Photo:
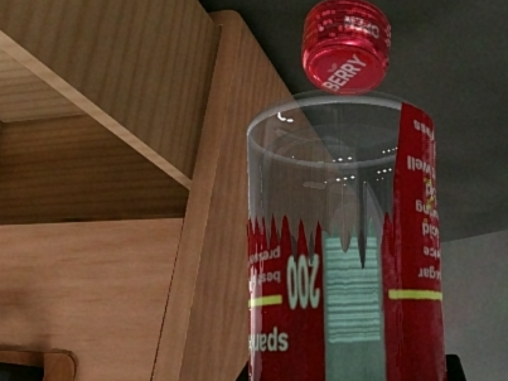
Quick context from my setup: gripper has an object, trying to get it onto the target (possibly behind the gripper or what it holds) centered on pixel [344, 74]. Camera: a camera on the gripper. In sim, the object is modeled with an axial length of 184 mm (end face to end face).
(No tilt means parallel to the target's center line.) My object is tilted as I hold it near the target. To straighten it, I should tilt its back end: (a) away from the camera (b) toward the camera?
b
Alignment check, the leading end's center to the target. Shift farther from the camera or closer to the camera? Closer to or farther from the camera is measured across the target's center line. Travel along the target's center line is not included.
farther
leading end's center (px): [340, 123]
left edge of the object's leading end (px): [254, 123]
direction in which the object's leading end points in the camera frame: [-0.04, -0.98, 0.19]
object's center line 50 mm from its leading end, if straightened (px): [325, 289]
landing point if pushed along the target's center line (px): [345, 64]
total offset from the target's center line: 5 mm
